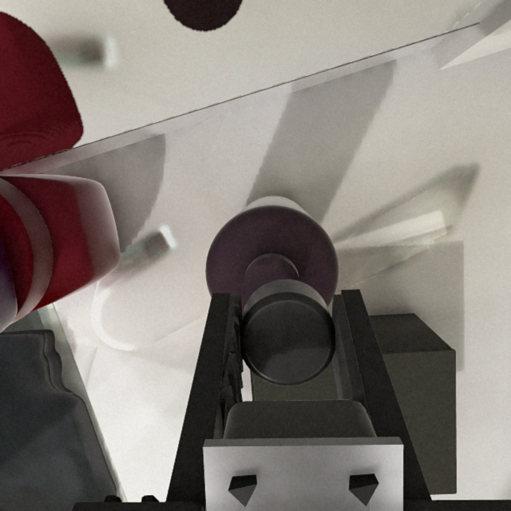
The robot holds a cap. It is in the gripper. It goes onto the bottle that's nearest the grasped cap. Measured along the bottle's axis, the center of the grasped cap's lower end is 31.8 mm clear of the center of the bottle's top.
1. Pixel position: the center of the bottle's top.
(271, 285)
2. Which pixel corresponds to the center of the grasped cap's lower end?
(285, 321)
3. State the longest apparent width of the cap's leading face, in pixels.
87 px
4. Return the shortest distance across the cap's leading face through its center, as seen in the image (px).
84 px
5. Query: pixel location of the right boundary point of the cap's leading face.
(329, 322)
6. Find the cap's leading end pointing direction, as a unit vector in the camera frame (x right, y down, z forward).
[0.04, -0.16, 0.99]
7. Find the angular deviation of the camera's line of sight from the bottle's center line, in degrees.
12 degrees
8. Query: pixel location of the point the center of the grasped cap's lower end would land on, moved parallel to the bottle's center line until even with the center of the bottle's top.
(284, 301)
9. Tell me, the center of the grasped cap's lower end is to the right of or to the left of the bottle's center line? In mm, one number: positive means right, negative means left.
5.9
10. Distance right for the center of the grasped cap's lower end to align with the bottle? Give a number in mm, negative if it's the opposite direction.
-5.9
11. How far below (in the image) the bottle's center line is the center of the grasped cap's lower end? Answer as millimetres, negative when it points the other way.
7.4
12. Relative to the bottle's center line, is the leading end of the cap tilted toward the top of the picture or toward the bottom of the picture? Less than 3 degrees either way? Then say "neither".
neither
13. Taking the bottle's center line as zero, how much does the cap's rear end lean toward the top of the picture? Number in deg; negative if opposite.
0
